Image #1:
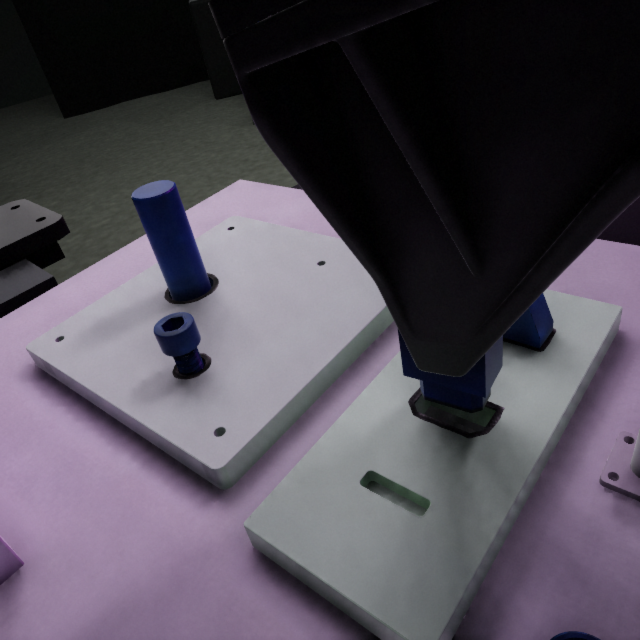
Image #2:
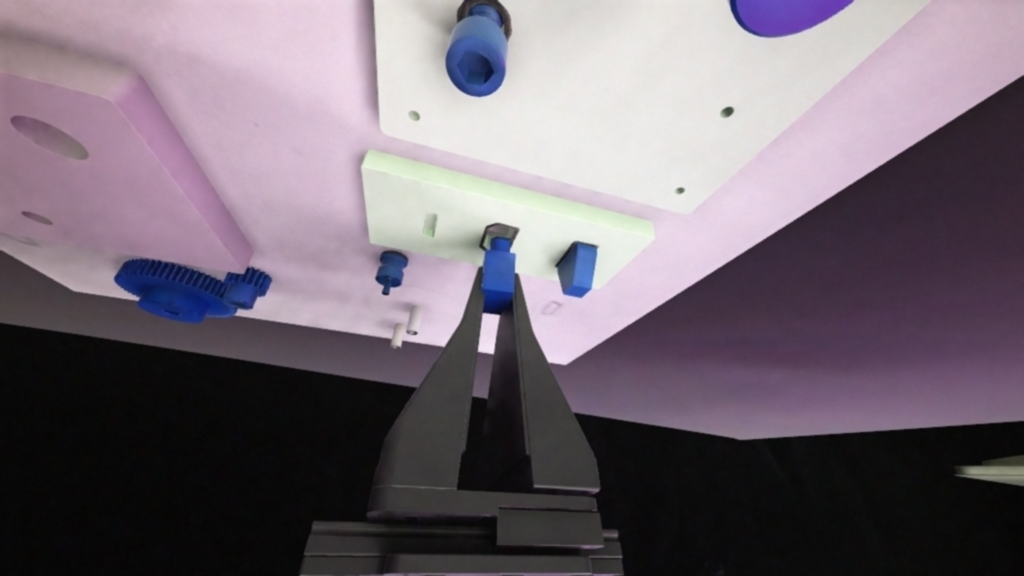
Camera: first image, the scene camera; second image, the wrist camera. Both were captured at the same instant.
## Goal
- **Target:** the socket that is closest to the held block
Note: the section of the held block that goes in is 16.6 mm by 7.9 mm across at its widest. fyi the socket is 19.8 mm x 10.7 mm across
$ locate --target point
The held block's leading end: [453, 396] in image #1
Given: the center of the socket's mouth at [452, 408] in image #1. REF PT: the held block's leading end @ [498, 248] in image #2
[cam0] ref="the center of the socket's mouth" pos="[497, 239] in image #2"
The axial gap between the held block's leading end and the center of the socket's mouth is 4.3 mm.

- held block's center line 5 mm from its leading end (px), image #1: [452, 381]
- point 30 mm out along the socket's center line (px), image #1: [448, 318]
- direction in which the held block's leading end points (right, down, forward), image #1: [0.18, 0.80, 0.57]
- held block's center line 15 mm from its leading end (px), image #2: [495, 278]
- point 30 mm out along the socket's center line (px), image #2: [491, 301]
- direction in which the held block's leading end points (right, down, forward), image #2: [0.04, -0.87, 0.49]
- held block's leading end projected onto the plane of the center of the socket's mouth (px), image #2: [499, 240]
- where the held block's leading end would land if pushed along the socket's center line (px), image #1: [454, 407]

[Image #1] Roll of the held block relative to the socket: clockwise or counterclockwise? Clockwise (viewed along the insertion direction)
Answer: counterclockwise

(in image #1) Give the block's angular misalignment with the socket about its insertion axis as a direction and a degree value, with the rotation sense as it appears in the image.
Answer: anticlockwise 6 deg

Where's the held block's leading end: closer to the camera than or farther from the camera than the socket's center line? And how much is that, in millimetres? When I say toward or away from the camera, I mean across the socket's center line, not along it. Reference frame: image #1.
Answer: 0.5 mm farther

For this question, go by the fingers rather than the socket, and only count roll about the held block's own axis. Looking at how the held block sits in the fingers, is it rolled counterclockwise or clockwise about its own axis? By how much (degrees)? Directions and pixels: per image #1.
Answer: 6 degrees counterclockwise

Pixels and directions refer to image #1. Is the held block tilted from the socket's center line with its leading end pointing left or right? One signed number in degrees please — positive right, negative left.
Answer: +1

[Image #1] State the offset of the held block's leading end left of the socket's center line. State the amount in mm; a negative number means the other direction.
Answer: -0.4

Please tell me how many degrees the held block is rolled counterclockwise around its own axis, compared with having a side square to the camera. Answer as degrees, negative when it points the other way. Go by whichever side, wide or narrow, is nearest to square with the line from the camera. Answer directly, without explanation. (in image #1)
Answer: -24
